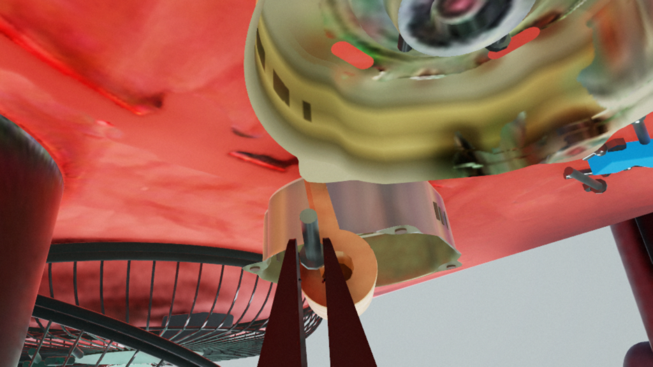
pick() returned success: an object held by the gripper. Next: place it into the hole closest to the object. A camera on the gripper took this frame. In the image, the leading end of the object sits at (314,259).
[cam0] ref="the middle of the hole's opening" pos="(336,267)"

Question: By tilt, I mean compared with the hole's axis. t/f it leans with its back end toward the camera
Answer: false
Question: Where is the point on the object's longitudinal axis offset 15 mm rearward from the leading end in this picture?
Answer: (309,223)
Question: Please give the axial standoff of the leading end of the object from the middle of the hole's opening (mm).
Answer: 9 mm
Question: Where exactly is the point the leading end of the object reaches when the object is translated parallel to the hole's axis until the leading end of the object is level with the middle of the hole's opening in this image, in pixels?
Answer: (317,270)
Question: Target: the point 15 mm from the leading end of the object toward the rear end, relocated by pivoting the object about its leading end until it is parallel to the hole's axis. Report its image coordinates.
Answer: (308,237)
